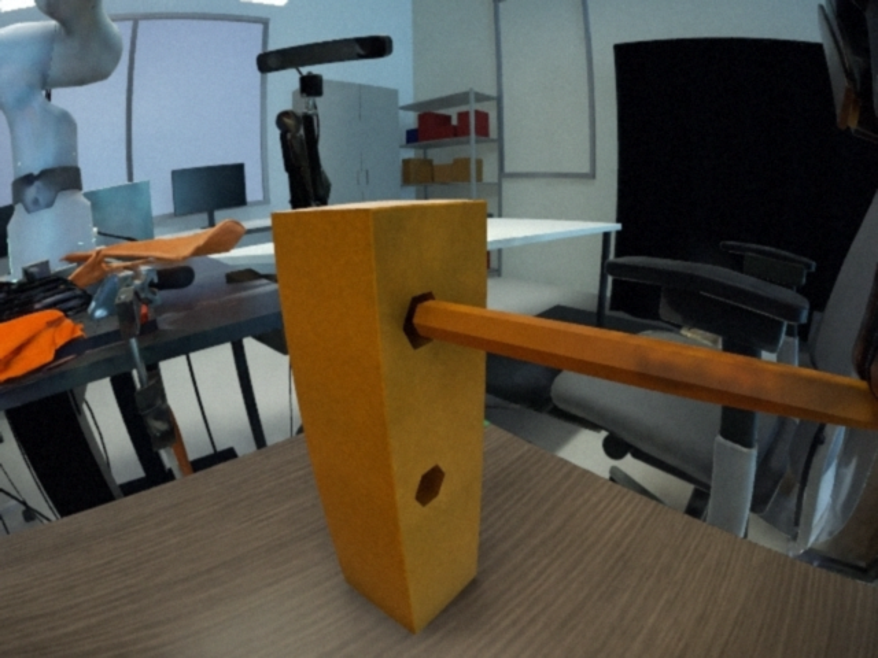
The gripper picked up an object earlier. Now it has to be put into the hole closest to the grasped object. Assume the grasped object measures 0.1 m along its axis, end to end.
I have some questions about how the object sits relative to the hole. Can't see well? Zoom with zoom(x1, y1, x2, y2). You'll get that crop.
zoom(360, 160, 630, 430)
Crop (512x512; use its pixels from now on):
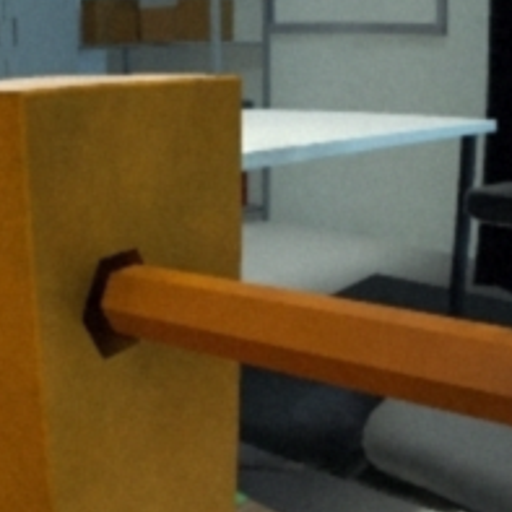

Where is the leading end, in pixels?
[120, 297]

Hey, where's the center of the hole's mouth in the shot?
[120, 303]

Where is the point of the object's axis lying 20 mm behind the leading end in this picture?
[284, 327]

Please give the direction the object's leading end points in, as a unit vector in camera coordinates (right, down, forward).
[-0.75, -0.15, 0.64]

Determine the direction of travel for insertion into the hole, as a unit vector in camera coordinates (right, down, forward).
[-0.77, -0.20, 0.60]

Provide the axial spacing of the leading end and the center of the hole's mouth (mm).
3.5

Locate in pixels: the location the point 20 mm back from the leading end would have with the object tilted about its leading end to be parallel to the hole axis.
[286, 337]

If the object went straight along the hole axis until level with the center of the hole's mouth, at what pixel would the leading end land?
[95, 291]

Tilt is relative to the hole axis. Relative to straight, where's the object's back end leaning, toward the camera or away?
It's leaning toward the camera.

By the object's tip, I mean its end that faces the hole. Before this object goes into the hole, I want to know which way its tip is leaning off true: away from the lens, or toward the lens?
Away from the lens

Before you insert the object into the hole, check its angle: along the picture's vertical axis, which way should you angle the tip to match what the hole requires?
Up

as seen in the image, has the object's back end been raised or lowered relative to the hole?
it's been raised.

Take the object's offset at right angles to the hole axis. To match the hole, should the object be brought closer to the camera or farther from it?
Farther

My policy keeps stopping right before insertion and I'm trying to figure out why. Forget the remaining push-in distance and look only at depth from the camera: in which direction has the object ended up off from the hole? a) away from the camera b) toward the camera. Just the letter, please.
b
